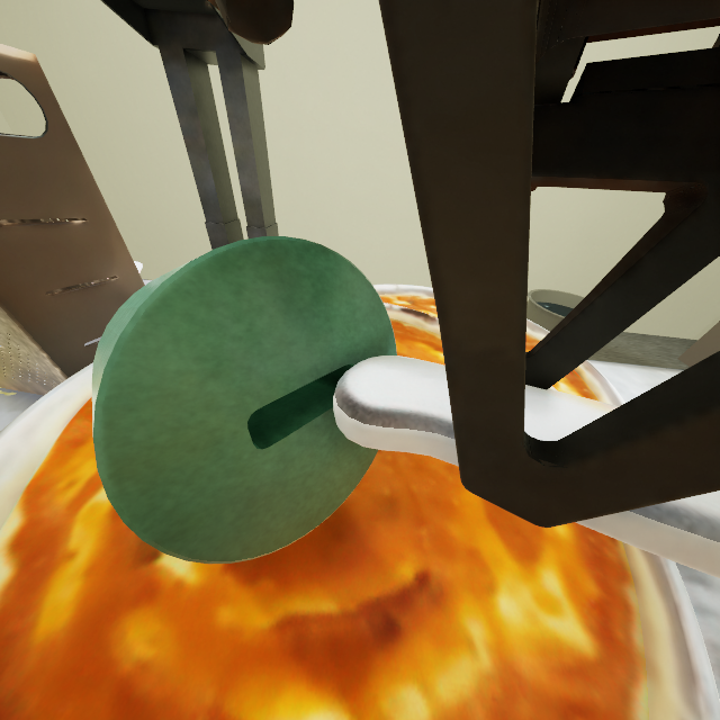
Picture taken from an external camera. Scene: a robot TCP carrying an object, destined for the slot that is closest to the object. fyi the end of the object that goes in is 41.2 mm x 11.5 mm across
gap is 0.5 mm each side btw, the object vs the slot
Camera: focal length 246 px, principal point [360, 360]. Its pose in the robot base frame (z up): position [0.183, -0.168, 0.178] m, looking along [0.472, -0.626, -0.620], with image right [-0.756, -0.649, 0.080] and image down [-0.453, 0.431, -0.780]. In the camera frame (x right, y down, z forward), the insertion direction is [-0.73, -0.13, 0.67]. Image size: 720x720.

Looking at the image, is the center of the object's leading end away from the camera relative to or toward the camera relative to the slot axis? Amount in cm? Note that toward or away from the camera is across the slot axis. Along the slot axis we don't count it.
away, 0.90 cm
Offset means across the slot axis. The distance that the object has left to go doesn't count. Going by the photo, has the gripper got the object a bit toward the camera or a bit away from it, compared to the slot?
A bit away from the camera, 9.0 mm.
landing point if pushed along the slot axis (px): [342, 377]
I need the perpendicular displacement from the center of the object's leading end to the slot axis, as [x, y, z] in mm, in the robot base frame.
[-0.4, 13.6, -0.9]
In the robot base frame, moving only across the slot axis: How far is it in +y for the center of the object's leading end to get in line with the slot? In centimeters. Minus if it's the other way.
1.36
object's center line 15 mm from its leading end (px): [386, 392]
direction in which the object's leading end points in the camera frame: [-0.86, -0.25, 0.45]
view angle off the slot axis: 40.4°
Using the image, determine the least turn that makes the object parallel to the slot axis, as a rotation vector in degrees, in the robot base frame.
[-4, 13, -9]
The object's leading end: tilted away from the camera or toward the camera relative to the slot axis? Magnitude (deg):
toward, 15.9°
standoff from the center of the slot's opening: 0.27 cm
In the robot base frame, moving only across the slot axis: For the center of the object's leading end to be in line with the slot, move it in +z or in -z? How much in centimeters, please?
-z, 0.09 cm
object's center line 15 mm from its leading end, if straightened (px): [381, 387]
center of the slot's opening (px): [313, 400]
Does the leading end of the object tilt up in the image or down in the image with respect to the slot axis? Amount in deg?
up, 2.5°
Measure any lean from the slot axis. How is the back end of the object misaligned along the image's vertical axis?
Tilted down
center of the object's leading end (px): [347, 378]
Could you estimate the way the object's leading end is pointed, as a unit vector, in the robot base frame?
[0.97, 0.17, -0.15]
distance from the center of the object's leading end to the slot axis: 1.36 cm
